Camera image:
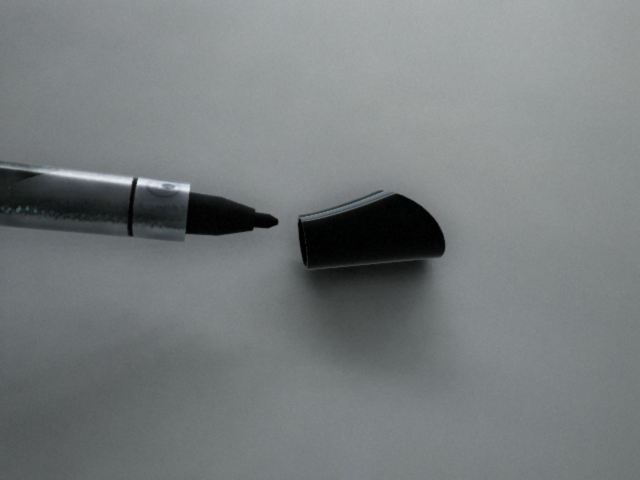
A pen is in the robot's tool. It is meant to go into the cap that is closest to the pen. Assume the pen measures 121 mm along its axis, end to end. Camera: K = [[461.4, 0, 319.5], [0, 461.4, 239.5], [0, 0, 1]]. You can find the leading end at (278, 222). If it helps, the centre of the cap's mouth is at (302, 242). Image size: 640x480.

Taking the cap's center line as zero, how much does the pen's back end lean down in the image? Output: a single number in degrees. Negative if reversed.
-13

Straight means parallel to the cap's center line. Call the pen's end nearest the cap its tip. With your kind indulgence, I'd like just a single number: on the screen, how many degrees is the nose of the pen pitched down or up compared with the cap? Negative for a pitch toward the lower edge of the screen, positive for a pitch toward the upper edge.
-13°

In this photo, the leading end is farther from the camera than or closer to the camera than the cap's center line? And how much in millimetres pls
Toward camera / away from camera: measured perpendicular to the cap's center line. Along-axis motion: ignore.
Hard to tell from this view: somewhere between 13.0 mm closer and 2.0 mm closer. I'd look again from closer, or from another side.

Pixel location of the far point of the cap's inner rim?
(300, 242)

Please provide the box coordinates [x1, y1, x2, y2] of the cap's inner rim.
[298, 218, 306, 266]

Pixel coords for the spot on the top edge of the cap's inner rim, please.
(299, 218)

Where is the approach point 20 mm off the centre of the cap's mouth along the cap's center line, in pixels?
(231, 252)

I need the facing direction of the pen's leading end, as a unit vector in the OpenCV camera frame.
[0.96, 0.09, 0.27]

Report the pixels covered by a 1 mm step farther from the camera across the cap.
0.4

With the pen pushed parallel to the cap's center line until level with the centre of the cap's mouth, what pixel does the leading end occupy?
(301, 219)

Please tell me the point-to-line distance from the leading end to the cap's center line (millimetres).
7.7 mm
